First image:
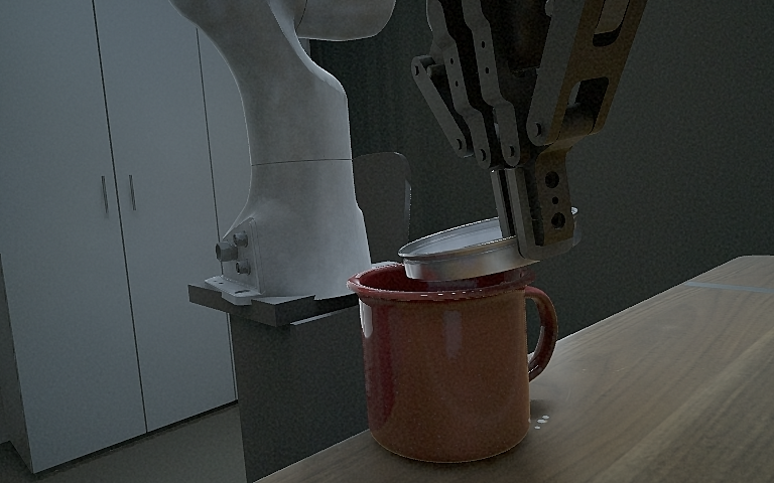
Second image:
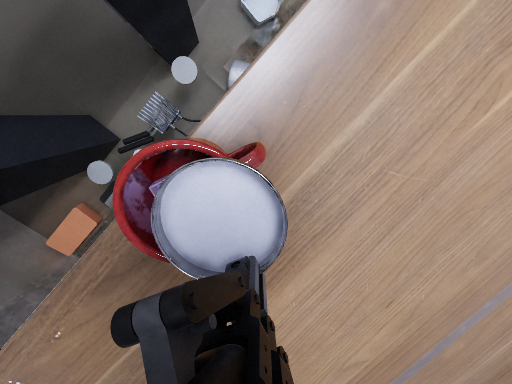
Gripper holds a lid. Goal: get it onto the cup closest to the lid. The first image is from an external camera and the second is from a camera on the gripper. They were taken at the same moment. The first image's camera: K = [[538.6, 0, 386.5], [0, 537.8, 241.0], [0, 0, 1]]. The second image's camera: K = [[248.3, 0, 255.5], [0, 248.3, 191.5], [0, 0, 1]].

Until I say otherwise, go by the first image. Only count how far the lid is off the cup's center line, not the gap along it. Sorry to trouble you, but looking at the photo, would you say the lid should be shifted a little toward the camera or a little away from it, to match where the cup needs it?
away
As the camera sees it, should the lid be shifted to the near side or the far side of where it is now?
the far side
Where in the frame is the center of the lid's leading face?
(491, 256)
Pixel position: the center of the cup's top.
(439, 273)
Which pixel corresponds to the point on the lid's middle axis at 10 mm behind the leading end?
(486, 236)
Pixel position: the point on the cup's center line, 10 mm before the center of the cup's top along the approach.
(438, 253)
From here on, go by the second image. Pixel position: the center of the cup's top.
(184, 207)
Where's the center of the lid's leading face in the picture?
(222, 218)
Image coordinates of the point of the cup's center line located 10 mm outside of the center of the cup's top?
(182, 212)
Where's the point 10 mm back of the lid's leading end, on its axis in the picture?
(219, 224)
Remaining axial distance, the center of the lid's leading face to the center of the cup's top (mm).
8 mm
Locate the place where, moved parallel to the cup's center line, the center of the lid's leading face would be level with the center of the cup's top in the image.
(222, 213)
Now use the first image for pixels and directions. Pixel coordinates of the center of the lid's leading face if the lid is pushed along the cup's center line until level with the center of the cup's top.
(492, 272)
